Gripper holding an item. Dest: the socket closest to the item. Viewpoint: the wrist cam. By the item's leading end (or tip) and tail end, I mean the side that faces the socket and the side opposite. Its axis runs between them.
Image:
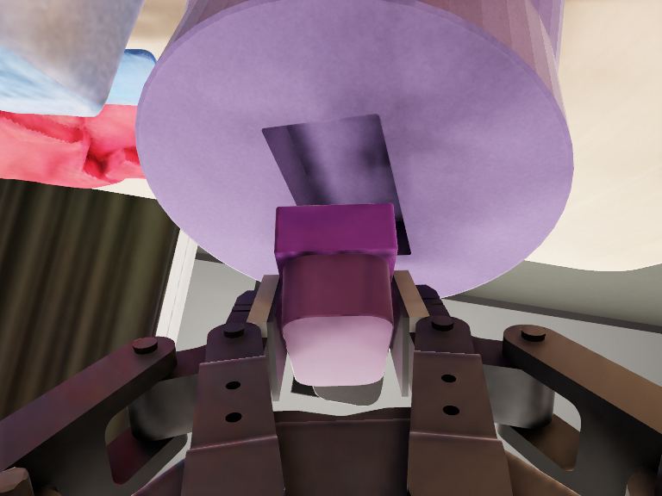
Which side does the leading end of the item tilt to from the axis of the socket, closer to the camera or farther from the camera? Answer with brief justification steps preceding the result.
Leading end at (335, 260)
30 mm back along its center line: (338, 350)
If it were straight, that would be at (321, 345)
The difference has a component of 3.6 px farther from the camera
At about 1.49 px/mm, that's 3.6 / 1.49 = 2.4 mm
Its tail end leans asin(2.4 / 30) = 5° that way, so its leading end points closer to the camera
So: Closer
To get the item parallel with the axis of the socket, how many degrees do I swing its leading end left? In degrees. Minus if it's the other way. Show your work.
Leading end at (335, 260)
30 mm back along its center line: (338, 350)
If it were straight, that would be at (321, 345)
The difference has a component of 17.4 px right
At about 3.47 px/mm, that's 17.4 / 3.47 = 5.0 mm
Its tail end leans asin(5.0 / 30) = 10° that way, so its leading end points left
So: -10
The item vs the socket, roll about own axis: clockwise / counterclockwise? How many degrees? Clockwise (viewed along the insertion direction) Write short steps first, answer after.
Across its leading end, its midline runs from (286, 262) to (384, 259)
Matched to the socket, that would run from (288, 268) to (384, 253)
So it's rolled about 14° clockwise
So: 14° clockwise
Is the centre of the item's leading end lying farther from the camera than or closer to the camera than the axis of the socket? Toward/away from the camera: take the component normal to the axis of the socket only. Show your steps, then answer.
Leading end at (335, 260), socket at (344, 198)
Gap along the axis ≈ 23.4 mm
Pushed straight in, it lands at (344, 206)
Its miss has a component of 7.2 px farther from the camera
Scale that way ≈ 1.92 px/mm
Offset = 7.2 / 1.92 = 3.8 mm
So: Farther
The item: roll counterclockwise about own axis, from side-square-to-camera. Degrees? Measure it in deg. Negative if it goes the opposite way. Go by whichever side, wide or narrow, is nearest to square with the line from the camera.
0
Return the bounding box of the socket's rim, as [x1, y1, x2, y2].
[260, 113, 411, 258]
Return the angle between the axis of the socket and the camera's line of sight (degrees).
48
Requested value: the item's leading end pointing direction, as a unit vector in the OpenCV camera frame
[-0.02, -0.86, 0.51]
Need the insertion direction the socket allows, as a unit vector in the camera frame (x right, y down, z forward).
[0.14, -0.80, 0.59]
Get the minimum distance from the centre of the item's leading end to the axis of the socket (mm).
3.8
